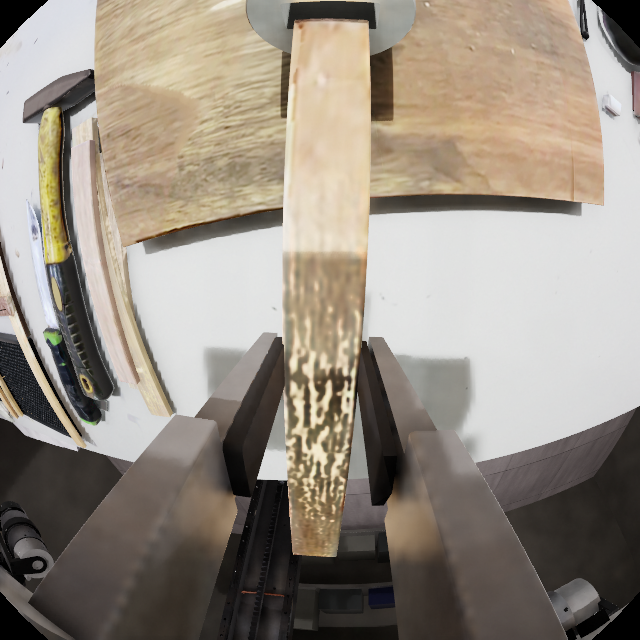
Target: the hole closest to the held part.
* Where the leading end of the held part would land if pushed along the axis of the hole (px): x=331, y=22
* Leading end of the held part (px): x=331, y=23
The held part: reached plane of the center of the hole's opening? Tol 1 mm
Yes
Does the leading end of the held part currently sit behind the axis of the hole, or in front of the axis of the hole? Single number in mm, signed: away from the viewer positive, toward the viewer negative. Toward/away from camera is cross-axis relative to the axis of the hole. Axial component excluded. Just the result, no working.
+3.6
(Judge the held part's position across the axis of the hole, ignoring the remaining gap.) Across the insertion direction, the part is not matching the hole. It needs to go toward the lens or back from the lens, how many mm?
Toward the lens, 3.6 mm.
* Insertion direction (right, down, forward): [0.03, -0.98, -0.18]
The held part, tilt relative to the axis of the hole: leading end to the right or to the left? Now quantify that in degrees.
0 degrees
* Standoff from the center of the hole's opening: 0.4 mm
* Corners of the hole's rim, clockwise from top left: x=279, y=3, x=380, y=3, x=377, y=29, x=286, y=29
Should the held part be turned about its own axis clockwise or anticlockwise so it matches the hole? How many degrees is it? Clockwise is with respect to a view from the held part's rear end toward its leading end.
Anticlockwise, 1 degree
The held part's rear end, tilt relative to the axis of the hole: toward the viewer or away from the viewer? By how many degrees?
Away, 6 degrees
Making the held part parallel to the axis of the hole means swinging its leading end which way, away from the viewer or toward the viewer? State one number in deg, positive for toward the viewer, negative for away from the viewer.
-6
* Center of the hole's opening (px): x=330, y=14
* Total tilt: 6 degrees
